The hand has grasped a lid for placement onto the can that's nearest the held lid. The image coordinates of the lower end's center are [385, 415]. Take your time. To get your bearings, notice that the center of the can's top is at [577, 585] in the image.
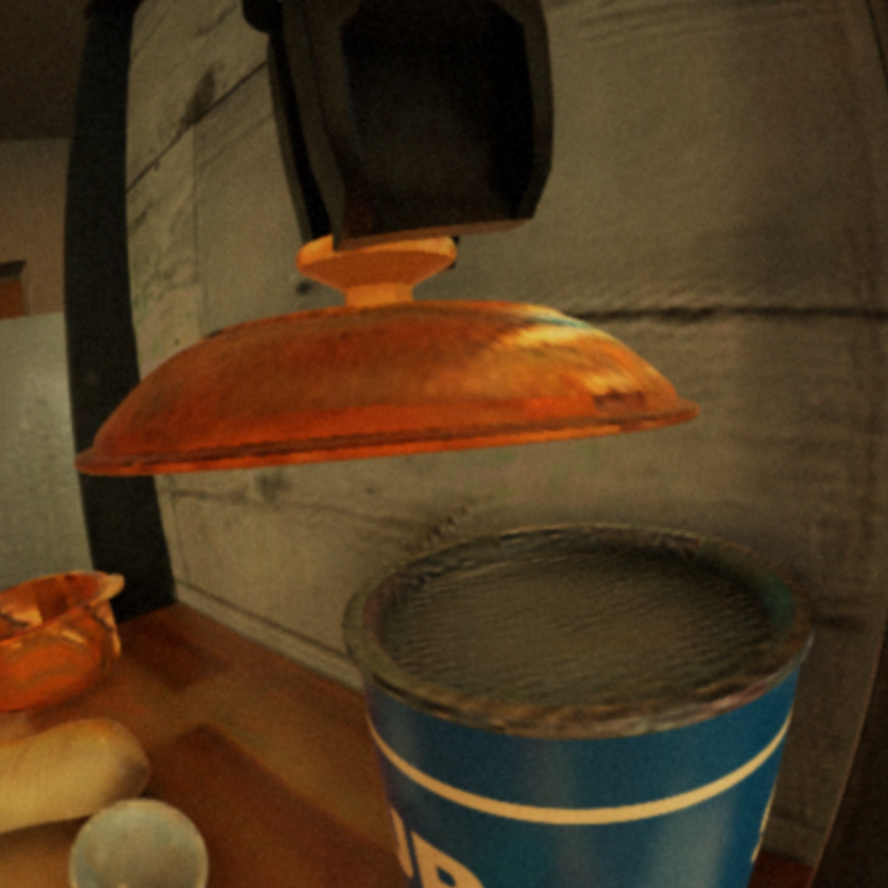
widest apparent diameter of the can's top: 474 px
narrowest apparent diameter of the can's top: 197 px
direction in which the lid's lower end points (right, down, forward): [0.04, 0.95, 0.32]
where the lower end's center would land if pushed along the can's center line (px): [404, 586]
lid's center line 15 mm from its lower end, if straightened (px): [375, 309]
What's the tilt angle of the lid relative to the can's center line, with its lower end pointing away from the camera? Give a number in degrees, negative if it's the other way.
-0.5
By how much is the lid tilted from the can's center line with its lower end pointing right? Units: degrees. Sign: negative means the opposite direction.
-1.5
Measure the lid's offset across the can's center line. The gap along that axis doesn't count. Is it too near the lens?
No
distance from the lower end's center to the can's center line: 25.7 mm
